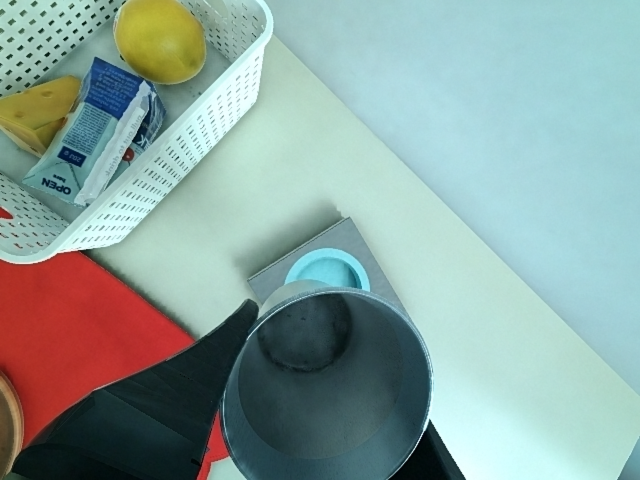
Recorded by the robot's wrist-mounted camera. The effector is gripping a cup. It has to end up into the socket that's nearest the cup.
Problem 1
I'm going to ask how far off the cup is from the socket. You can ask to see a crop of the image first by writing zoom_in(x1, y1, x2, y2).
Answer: zoom_in(160, 190, 390, 420)
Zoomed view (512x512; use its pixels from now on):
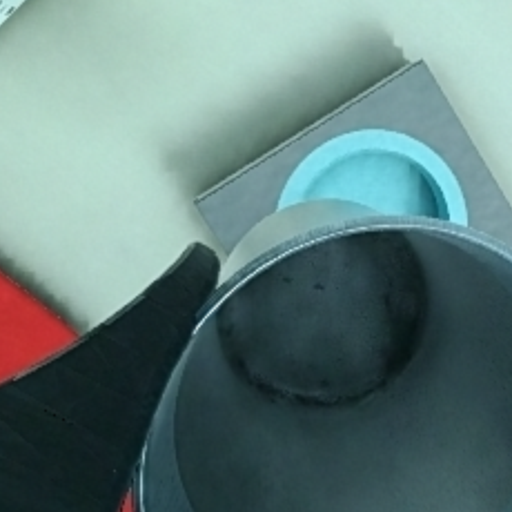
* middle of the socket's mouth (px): (374, 228)
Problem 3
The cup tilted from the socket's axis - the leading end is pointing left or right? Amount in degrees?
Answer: right, 1.4 deg
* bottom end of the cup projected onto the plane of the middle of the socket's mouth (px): (293, 252)
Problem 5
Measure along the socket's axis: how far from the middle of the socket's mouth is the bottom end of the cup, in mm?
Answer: Hard to tell at this size: probably 52 to 79 mm. A closer look would settle it.
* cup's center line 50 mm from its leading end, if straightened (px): (361, 369)
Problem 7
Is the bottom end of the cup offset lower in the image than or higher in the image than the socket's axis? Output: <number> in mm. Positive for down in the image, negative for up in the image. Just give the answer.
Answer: 8.2
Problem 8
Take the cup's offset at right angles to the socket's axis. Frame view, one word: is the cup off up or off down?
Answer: down
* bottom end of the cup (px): (323, 302)
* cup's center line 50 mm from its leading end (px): (356, 381)
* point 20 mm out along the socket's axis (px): (386, 236)
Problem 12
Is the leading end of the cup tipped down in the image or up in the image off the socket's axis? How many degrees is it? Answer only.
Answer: up, 2.8 deg
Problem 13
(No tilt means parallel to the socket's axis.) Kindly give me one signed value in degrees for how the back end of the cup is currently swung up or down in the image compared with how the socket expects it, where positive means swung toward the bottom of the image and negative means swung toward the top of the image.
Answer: +2.8°
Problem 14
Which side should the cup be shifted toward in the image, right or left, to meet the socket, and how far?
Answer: Right, 33.0 mm
